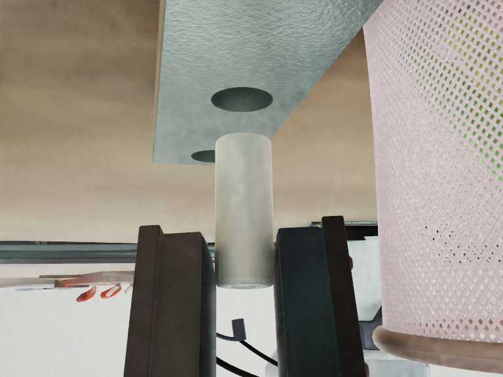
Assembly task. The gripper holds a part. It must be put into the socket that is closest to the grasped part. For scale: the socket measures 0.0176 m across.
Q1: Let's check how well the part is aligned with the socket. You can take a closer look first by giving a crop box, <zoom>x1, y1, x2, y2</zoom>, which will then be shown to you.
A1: <zoom>70, 50, 360, 340</zoom>
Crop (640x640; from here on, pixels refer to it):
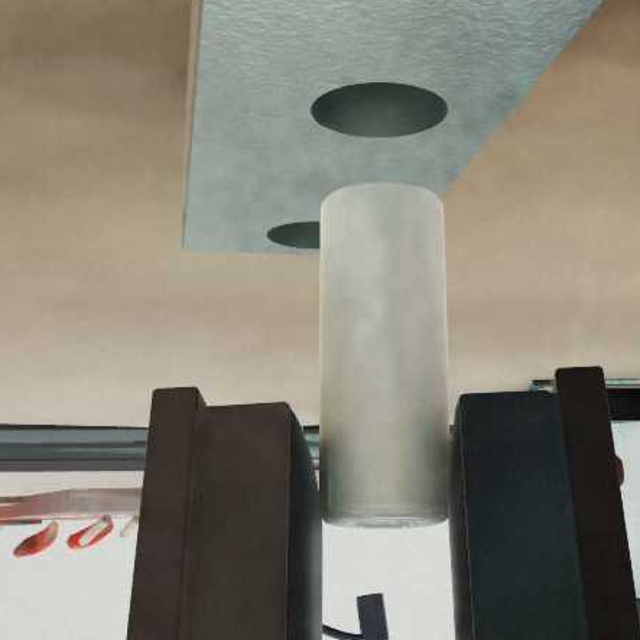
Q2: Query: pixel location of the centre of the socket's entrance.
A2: [379, 111]
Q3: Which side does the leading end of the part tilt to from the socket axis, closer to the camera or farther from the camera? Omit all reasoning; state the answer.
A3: Farther
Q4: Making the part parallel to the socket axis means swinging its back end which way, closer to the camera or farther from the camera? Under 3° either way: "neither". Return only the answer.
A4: Farther
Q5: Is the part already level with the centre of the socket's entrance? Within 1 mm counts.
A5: No
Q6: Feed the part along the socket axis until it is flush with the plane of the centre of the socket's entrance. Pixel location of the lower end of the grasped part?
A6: [380, 106]
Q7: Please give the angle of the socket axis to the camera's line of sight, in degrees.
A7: 67
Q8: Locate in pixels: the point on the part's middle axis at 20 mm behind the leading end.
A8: [383, 361]
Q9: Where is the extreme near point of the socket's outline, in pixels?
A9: [379, 82]
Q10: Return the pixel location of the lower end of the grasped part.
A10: [382, 205]
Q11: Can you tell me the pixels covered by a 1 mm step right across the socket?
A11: 7.8
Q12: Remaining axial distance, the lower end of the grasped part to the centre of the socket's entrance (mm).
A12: 13 mm
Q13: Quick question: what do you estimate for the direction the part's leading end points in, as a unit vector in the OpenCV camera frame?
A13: [-0.02, -0.95, 0.30]
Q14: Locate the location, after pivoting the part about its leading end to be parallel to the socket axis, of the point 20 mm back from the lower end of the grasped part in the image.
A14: [383, 364]
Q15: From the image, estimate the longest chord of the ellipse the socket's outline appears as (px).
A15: 137
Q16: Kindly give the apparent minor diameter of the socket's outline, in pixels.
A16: 55
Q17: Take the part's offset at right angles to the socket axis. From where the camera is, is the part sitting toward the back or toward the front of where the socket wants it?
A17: front
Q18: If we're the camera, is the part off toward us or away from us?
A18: toward us
